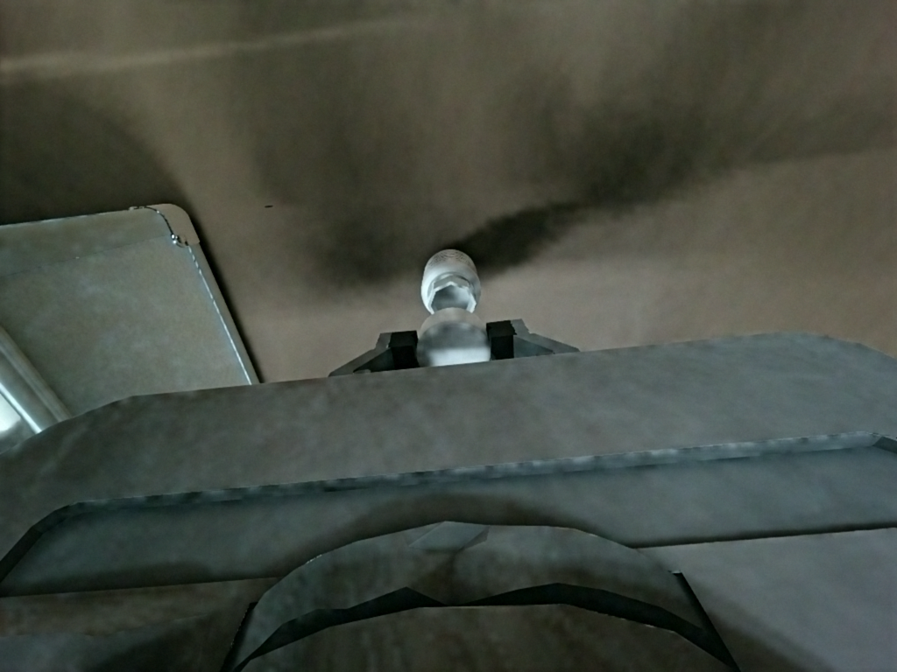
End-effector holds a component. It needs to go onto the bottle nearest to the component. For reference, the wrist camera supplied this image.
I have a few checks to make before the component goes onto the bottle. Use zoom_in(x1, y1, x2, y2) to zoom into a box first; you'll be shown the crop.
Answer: zoom_in(420, 260, 570, 410)
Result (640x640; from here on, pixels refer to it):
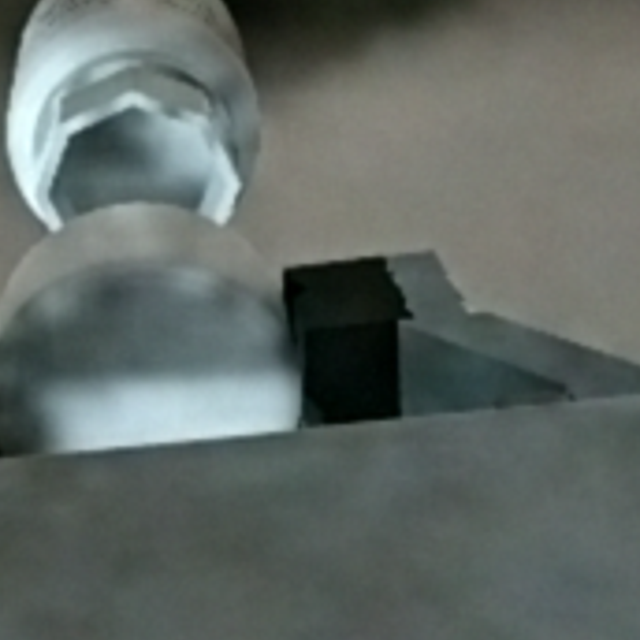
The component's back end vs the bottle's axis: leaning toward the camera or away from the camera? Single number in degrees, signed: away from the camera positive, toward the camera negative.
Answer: -1
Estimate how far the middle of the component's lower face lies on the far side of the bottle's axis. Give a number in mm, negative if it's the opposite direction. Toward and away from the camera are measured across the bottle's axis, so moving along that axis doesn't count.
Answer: 4.0
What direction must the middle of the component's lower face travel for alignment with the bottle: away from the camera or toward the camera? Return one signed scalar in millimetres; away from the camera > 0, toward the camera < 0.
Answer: -4.0
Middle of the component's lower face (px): [142, 337]
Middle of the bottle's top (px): [136, 191]
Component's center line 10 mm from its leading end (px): [143, 384]
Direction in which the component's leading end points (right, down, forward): [0.00, -0.44, 0.90]
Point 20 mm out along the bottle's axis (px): [139, 261]
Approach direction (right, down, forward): [-0.01, -0.45, 0.89]
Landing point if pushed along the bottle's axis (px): [137, 222]
